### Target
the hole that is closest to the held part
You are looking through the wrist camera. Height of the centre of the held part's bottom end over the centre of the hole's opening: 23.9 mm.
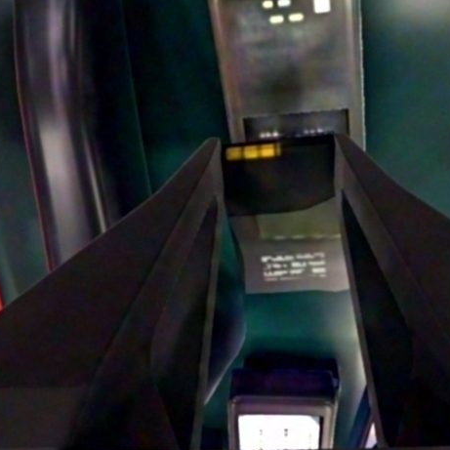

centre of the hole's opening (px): (301, 180)
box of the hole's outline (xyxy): [241, 107, 355, 243]
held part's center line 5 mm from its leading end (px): (285, 220)
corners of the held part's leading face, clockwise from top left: (214, 143), (336, 132), (344, 261), (243, 268)
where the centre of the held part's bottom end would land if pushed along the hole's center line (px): (283, 161)
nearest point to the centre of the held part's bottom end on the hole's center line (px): (306, 228)
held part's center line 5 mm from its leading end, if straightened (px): (285, 218)

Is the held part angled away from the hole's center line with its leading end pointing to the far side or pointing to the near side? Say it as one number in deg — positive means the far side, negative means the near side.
-6

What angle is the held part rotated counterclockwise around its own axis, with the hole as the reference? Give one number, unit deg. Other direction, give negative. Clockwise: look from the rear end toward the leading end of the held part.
+1

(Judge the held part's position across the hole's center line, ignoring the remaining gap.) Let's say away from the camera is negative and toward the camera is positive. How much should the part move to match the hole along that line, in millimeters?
-8.8 mm

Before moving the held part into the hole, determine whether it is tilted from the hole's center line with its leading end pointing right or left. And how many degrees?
0 degrees

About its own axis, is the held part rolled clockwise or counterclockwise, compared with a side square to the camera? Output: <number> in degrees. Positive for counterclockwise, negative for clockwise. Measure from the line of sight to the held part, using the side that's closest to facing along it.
+5
